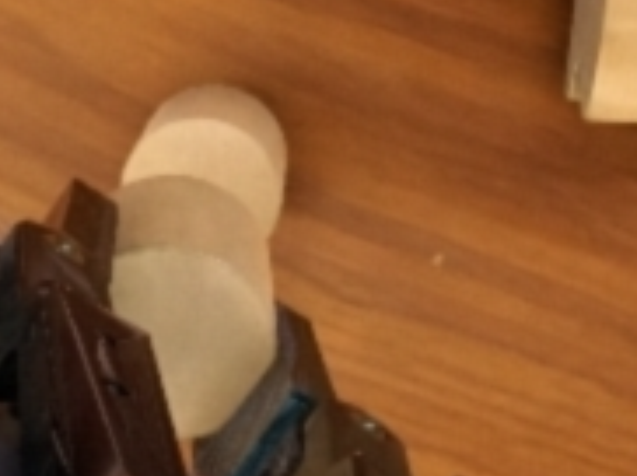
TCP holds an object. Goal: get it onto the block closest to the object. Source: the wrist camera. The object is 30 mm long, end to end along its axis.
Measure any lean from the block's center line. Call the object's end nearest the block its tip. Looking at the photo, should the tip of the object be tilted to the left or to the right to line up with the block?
To the right.
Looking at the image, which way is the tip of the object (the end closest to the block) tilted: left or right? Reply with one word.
left
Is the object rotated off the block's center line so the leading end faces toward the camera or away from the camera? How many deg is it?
1 degree toward
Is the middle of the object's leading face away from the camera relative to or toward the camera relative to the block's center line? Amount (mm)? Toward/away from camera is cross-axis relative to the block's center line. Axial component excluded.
0 mm
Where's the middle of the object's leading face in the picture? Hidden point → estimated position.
(172, 262)
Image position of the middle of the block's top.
(200, 196)
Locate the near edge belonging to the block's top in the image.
(228, 122)
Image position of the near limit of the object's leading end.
(205, 177)
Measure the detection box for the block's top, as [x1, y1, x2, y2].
[120, 118, 281, 272]
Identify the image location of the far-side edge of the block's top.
(173, 267)
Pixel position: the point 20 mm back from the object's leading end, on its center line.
(167, 317)
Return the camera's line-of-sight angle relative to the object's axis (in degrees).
22
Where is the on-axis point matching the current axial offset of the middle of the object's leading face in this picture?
(175, 262)
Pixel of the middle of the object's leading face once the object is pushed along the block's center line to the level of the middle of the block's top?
(198, 196)
